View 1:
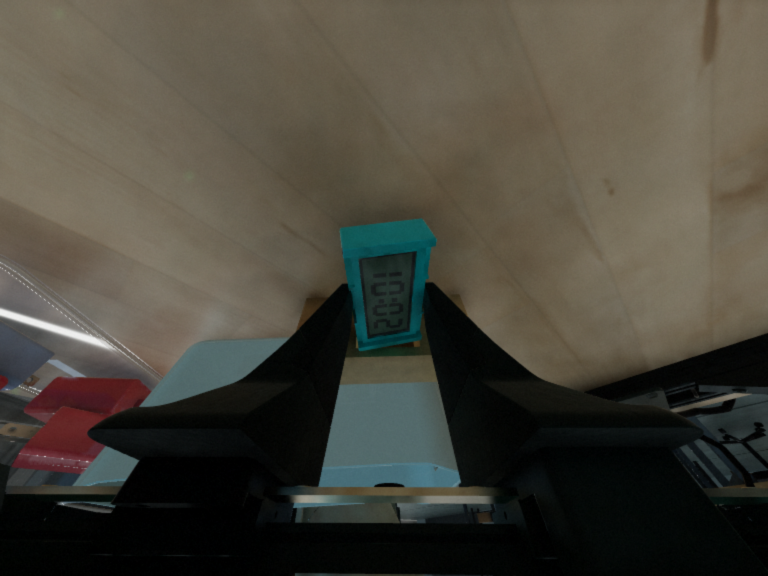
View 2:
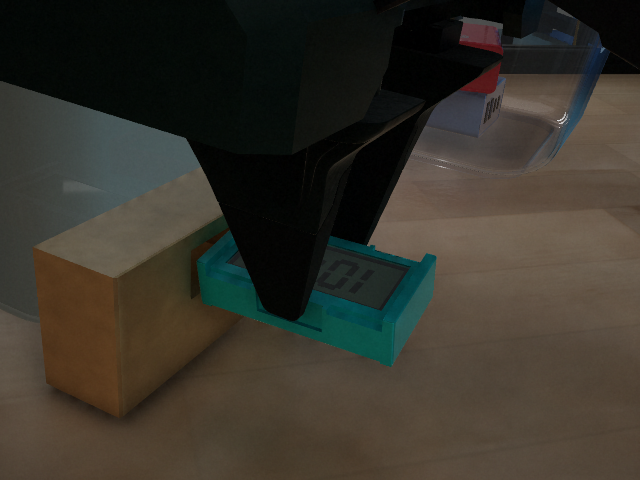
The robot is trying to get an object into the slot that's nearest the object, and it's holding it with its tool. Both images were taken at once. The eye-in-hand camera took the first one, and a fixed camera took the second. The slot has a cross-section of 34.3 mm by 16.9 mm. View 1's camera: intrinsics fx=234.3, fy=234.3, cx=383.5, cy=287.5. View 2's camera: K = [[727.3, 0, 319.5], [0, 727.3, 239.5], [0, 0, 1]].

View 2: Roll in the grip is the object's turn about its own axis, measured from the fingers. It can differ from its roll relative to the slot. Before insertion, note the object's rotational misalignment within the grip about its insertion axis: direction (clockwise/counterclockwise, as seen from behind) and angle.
Counterclockwise, 12°
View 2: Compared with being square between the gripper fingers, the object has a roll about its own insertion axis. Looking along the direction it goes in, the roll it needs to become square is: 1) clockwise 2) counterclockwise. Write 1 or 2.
1
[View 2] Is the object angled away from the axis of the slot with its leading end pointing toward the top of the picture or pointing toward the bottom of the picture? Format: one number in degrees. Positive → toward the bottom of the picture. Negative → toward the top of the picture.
+2
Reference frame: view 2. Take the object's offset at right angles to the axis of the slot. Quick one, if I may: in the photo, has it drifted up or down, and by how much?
Up, 0.7 mm
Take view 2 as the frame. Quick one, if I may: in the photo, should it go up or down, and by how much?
Down, 0.7 mm
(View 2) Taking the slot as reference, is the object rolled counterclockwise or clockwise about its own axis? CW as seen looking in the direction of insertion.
counterclockwise
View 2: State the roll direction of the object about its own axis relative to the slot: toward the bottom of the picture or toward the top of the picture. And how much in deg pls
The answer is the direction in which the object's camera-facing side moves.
down, 10°
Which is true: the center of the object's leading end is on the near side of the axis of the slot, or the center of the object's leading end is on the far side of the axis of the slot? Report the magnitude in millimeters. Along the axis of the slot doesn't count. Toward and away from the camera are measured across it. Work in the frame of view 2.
near side, 0.5 mm
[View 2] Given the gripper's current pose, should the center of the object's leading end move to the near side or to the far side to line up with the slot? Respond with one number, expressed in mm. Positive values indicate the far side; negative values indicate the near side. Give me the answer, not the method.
+0.5
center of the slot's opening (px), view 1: (387, 334)
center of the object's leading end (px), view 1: (387, 333)
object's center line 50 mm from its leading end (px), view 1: (386, 259)
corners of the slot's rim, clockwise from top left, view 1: (357, 323), (416, 322), (420, 346), (355, 348)
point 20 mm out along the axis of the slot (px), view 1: (387, 309)
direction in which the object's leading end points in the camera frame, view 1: [0.02, 0.73, 0.68]
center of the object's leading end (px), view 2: (228, 253)
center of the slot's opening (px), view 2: (223, 253)
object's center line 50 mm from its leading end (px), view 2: (375, 297)
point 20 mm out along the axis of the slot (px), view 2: (278, 272)
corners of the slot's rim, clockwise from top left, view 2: (190, 250), (253, 211), (251, 256), (190, 300)
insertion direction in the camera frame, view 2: [-0.88, -0.28, 0.38]
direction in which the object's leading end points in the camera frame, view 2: [-0.89, -0.25, 0.38]
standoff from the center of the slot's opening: 1.9 mm
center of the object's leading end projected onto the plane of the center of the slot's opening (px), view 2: (223, 251)
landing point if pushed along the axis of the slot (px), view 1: (387, 335)
